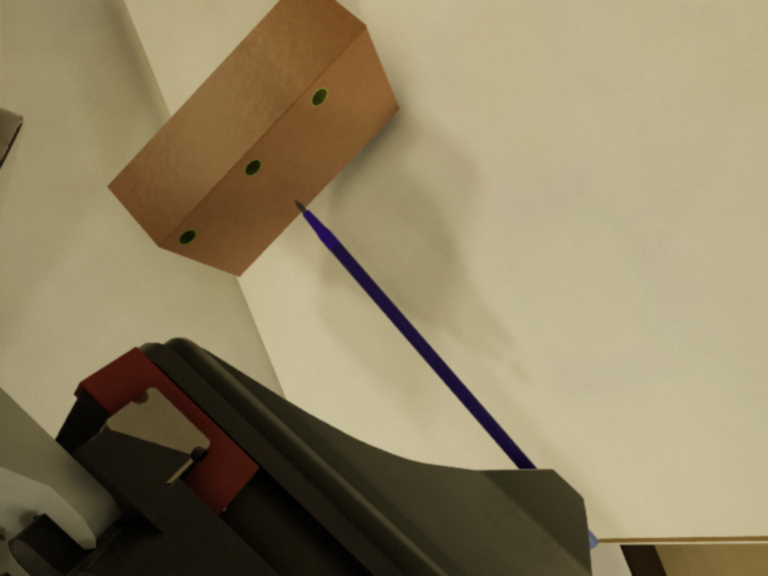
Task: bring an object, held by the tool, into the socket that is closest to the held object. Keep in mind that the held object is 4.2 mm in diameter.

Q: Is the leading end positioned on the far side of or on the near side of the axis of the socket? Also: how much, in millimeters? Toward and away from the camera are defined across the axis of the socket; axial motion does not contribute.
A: far side, 7 mm

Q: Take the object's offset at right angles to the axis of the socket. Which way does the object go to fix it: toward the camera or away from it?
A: Toward the camera, 7 mm.

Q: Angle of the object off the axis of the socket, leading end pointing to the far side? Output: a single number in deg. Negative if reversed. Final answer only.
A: -10

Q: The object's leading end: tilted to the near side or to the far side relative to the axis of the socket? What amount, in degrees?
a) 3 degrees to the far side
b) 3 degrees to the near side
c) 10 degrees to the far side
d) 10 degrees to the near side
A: d

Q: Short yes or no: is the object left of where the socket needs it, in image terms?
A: No
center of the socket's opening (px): (253, 167)
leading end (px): (294, 199)
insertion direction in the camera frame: [-0.68, -0.68, 0.28]
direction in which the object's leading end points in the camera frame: [-0.65, -0.75, 0.11]
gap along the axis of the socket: 13 mm
